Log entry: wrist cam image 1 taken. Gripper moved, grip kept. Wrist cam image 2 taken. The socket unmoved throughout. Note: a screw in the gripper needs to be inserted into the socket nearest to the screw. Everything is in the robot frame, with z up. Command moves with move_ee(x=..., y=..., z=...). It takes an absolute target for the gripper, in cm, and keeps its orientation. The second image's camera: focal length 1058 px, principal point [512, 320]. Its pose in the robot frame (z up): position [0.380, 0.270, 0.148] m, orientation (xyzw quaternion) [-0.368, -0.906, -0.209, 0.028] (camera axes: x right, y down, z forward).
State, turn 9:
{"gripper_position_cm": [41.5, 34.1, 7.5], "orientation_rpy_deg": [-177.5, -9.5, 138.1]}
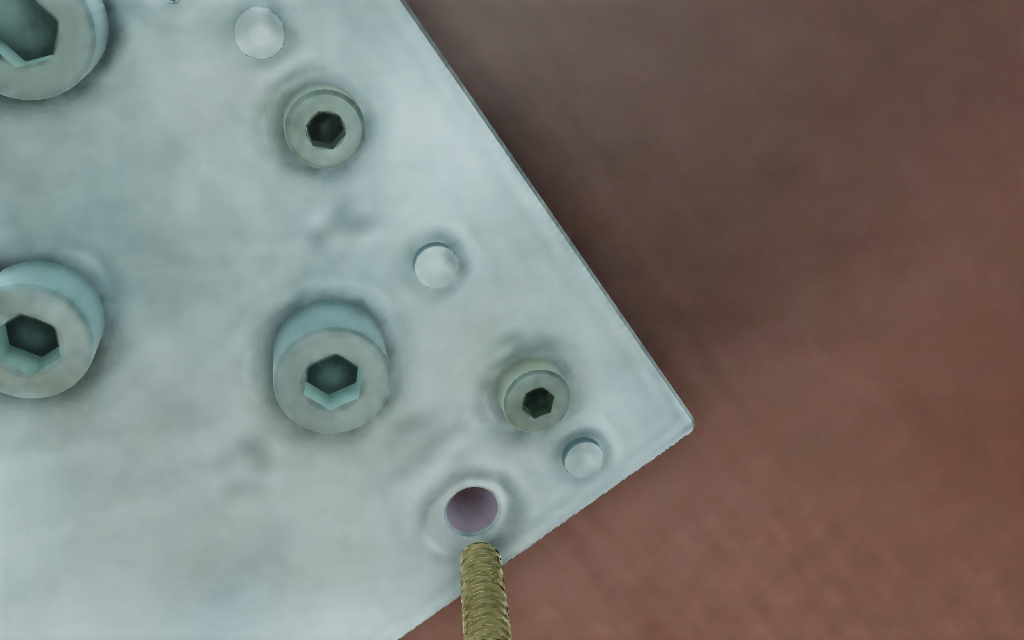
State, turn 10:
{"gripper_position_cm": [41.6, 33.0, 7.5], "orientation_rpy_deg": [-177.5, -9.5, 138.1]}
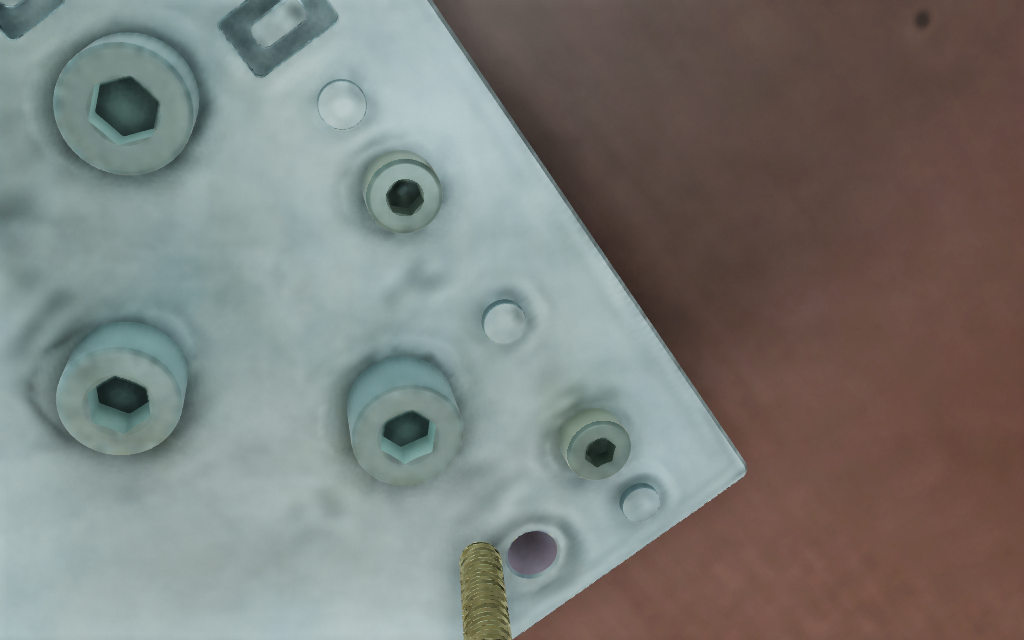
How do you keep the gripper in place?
move_ee(x=41.6, y=33.0, z=7.5)
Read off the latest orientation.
[-177.5, -9.5, 138.1]
